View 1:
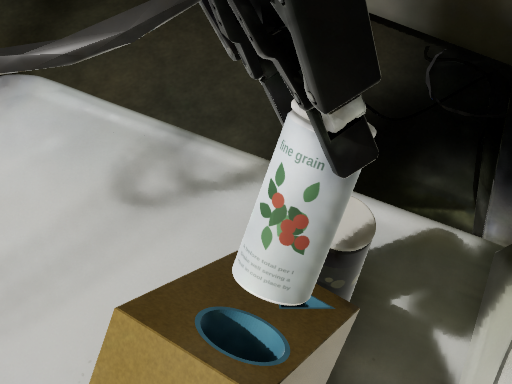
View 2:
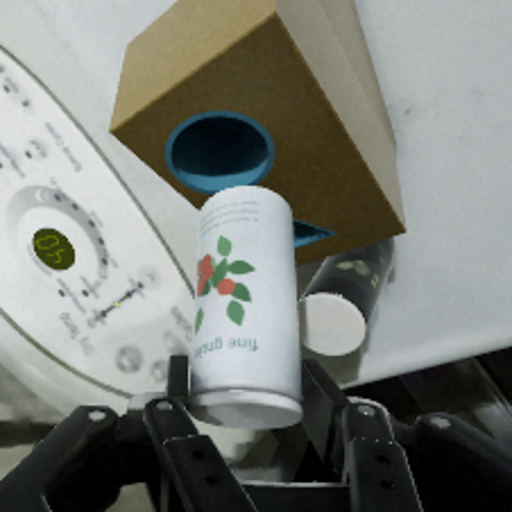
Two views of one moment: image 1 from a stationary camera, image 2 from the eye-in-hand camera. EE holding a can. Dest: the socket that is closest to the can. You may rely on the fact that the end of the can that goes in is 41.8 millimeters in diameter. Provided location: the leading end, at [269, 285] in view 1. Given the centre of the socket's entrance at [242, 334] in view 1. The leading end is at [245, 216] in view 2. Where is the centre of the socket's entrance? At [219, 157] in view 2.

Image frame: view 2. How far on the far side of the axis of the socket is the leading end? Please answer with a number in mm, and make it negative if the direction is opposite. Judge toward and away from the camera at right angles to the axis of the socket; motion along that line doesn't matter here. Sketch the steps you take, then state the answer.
View 2: leading end at [245, 216], socket at [219, 157]
View 1: leading end at [269, 285], socket at [242, 334]
Let g be the gap along the axis, d the offset away from view 2's camera, and s the offset to the right in view 2
s ≈ 12.7 mm
In view 2 it looks 24.2 mm out along the axis: 0.7 g + 0.71 d - 0.03 s = 24.2
In view 1 it looks 3.2 mm across the axis (right is positive): 0.8 d - 0.6 s = 3.2
Solving: g = 21.4 mm, d = 13.5 mm
So: 13.5

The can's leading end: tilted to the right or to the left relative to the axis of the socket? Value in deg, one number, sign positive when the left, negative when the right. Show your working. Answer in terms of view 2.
Leading end at [245, 216]
50 mm back along its center line: [243, 315]
If it were straight, that would be at [242, 315]
The difference has a component of 1.1 px to the right
At about 2.5 px/mm, that's 1.1 / 2.5 = 0.4 mm
Its back end leans asin(0.4 / 50) = 0° that way
So: 0

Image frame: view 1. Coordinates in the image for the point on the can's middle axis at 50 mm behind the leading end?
[305, 195]

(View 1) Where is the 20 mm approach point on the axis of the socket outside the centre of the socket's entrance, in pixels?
[257, 299]

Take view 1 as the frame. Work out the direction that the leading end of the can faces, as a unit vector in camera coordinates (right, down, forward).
[-0.34, 0.89, 0.30]

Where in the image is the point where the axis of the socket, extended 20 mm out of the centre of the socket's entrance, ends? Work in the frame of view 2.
[216, 192]

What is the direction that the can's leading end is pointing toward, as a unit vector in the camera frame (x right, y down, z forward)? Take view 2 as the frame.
[0.08, -0.91, 0.41]

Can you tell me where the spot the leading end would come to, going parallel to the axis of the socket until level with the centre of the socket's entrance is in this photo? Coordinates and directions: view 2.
[246, 179]

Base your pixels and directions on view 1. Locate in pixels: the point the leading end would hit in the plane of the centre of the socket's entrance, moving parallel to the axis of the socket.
[255, 320]
